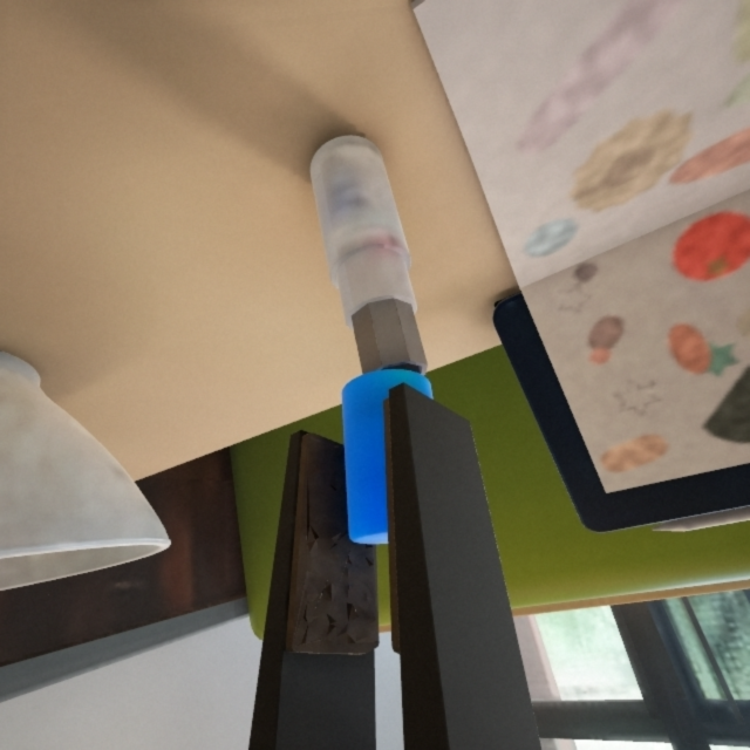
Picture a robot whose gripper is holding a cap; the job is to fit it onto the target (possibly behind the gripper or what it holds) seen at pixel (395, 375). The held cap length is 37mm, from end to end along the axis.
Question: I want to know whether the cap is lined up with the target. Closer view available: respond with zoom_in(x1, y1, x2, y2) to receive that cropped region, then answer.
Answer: zoom_in(280, 300, 460, 480)
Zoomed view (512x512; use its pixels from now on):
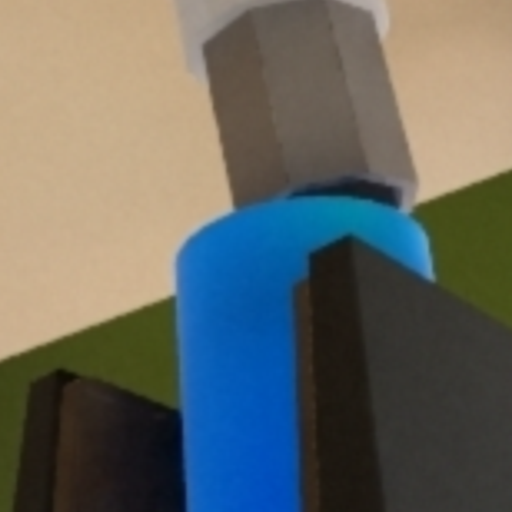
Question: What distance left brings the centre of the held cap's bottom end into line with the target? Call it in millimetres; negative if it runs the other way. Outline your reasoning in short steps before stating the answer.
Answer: Leading end at [300, 256], target at [327, 215]
Gap along the axis ≈ 4.2 mm
Pushed straight on, it lands at [291, 216]
Its miss has a component of 35.3 px left
Scale that way ≈ 10.32 px/mm
Offset = 35.3 / 10.32 = 3.4 mm
Answer: -3.4
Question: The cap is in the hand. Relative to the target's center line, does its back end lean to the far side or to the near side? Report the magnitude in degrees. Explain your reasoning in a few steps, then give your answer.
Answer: If it were straight, the cap would be seen about 71° from end-on
It's seen about 64° from end-on
Its back end leans 71 - 64 = 7° to the near side, so its leading end points to the far side
Answer: 7° to the near side
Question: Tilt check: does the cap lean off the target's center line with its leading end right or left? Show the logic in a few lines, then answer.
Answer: Leading end at [300, 256]
10 mm back along its center line: [311, 355]
If it were straight, that would be at [323, 357]
The difference has a component of 10.7 px left
At about 10.95 px/mm, that's 10.7 / 10.95 = 1.0 mm
Its back end leans asin(1.0 / 10) = 6° that way, so its leading end points right
Answer: Right
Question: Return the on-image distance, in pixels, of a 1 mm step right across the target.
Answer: 10.3
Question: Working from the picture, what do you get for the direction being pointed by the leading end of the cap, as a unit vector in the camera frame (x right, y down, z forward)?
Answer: [-0.08, -0.88, 0.47]
